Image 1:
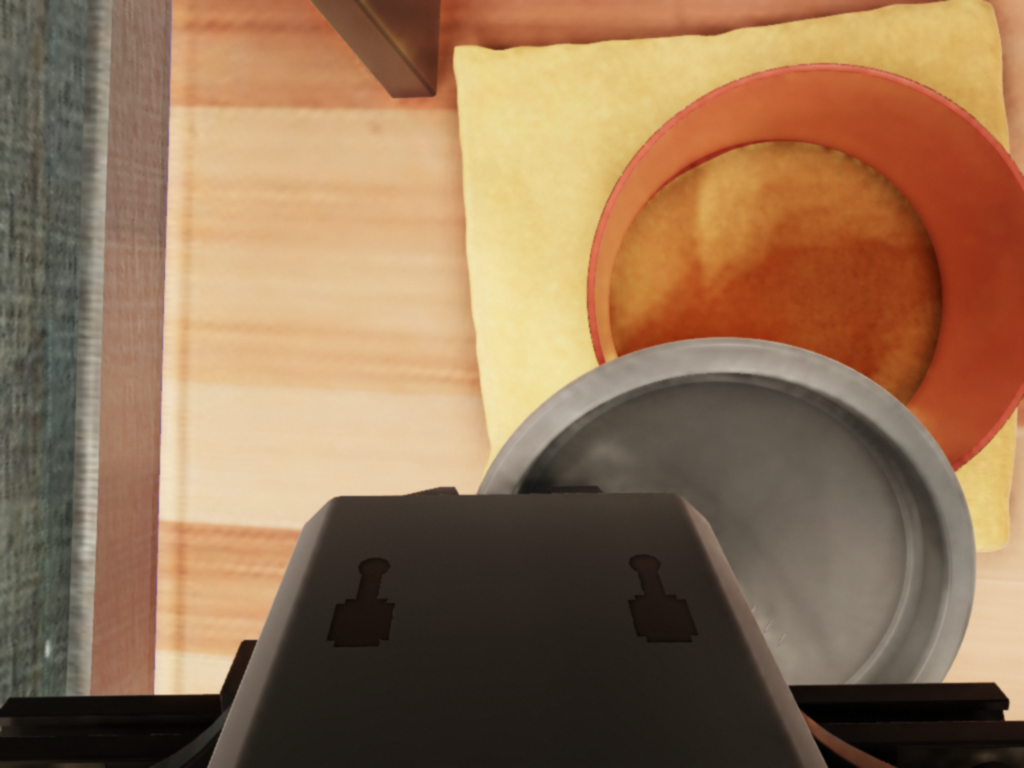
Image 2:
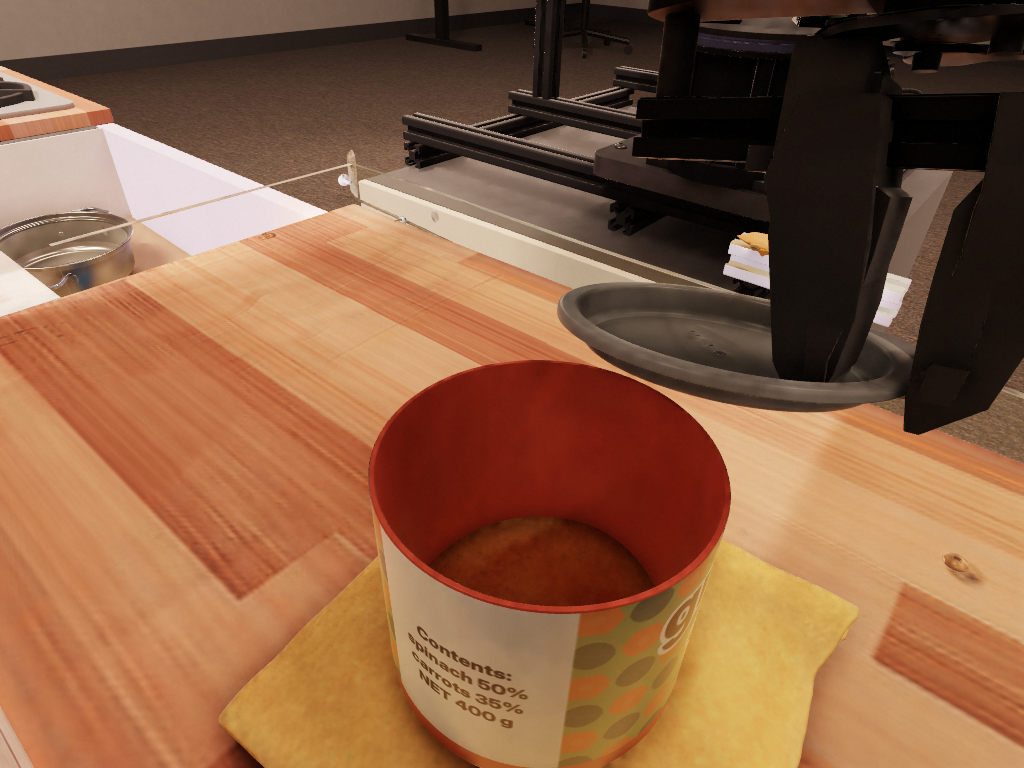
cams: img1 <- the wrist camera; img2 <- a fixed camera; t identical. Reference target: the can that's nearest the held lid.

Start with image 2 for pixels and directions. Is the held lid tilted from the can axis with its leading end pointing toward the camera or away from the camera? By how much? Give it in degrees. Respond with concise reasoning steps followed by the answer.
If it were straight, the held lid would be seen about 59° from end-on
It's seen about 74° from end-on
Its back end leans 74 - 59 = 15° away from the camera, so its leading end points toward the camera
So: toward, 15°
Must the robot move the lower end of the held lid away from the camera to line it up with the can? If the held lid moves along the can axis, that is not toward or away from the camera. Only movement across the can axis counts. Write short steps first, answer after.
Leading end at (718, 357), can at (548, 457)
Gap along the axis ≈ 8.9 mm
Pushed straight in, it lands at (709, 393)
Its miss has a component of 92.4 px away from the camera
Scale that way ≈ 3.21 px/mm
Offset = 92.4 / 3.21 = 28.8 mm
So: no
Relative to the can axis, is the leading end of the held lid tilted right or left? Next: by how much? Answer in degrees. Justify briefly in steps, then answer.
Leading end at (718, 357)
10 mm back along its center line: (731, 308)
If it were straight, that would be at (730, 313)
The difference has a component of 1.2 px right
At about 5.47 px/mm, that's 1.2 / 5.47 = 0.2 mm
Its back end leans asin(0.2 / 10) = 1° that way, so its leading end points left
So: left, 1°
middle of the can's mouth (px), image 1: (813, 292)
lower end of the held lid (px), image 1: (707, 565)
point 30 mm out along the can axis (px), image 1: (852, 280)
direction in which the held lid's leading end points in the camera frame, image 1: [0.06, -0.29, 0.96]
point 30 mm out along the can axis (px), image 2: (560, 311)
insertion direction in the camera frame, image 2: [-0.03, 0.81, 0.59]
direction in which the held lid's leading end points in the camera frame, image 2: [-0.11, 0.92, 0.37]
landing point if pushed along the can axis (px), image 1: (704, 552)
